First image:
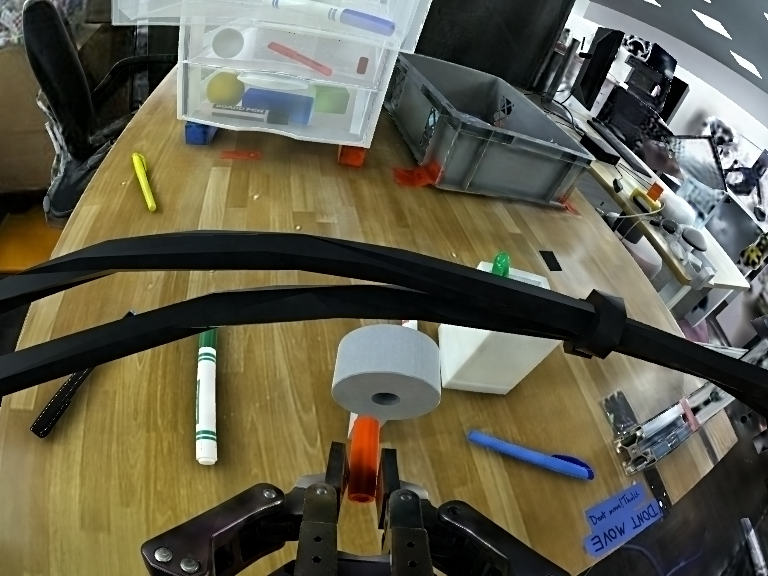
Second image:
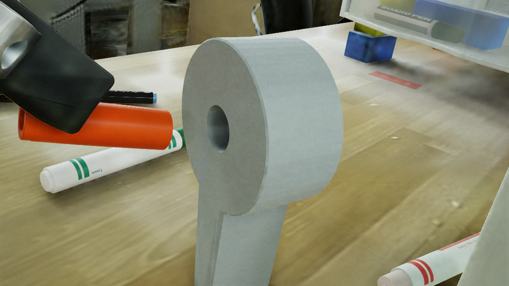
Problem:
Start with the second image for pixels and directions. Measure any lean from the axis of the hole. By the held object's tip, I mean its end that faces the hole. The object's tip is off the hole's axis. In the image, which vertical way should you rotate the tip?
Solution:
Up
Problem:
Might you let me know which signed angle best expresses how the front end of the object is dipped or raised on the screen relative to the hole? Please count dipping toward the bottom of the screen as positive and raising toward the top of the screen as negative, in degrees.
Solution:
+11°
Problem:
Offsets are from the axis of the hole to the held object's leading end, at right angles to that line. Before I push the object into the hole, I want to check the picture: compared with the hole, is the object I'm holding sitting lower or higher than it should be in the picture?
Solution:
higher
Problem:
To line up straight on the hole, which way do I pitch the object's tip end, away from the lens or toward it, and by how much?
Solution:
Toward the lens, 4°
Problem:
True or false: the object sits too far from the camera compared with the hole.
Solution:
True
